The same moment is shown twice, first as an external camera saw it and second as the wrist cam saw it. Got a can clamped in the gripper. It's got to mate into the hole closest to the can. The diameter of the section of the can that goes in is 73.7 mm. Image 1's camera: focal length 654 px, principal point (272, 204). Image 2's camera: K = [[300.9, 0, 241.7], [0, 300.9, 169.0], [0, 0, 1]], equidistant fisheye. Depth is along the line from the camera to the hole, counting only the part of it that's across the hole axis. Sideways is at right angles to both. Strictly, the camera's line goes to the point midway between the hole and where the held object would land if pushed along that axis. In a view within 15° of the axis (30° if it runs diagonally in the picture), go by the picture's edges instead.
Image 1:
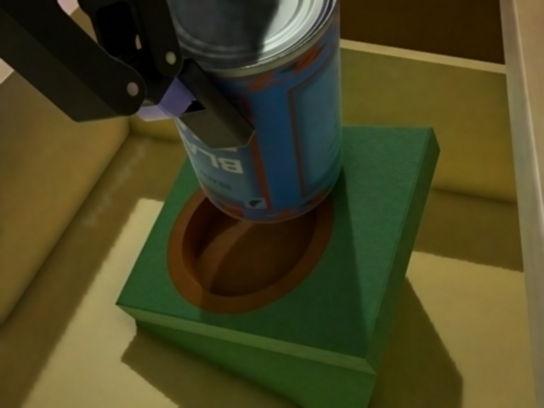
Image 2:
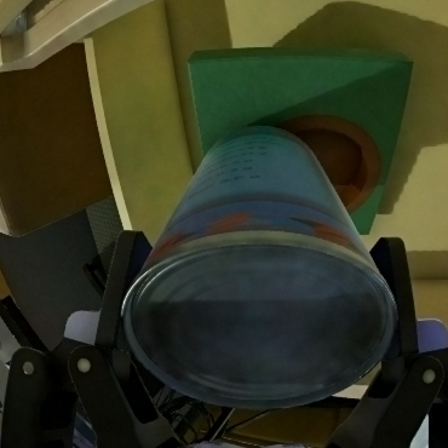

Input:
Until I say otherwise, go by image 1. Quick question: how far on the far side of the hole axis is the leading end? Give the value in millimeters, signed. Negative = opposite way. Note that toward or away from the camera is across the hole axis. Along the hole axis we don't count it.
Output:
+15.8
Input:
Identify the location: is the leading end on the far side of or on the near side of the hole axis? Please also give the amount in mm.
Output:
15.8 mm to the far side
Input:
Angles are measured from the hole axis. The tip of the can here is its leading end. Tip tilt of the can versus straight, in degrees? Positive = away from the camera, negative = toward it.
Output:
+15°
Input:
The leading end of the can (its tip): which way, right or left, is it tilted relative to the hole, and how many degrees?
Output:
Left, 11°
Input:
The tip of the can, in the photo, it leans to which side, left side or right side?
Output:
left
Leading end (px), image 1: (268, 159)
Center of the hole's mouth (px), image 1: (246, 229)
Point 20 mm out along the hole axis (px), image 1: (229, 208)
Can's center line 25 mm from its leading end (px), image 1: (263, 130)
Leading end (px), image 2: (260, 187)
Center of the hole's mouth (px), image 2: (312, 179)
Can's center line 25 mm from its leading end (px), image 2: (260, 206)
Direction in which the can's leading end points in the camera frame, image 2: [0.06, -0.33, 0.94]
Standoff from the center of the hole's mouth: 15.4 mm
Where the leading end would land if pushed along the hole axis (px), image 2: (260, 171)
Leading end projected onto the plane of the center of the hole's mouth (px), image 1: (280, 176)
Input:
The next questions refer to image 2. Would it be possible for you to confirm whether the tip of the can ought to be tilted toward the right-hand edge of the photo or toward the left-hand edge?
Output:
It ought to be tilted toward the right-hand edge.
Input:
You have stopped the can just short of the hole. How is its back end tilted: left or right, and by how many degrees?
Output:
Right, 3°
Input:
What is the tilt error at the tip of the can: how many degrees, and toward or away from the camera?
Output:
18° away from the camera
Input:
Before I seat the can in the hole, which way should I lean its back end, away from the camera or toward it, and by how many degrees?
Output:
Away from the camera, by 18 degrees.
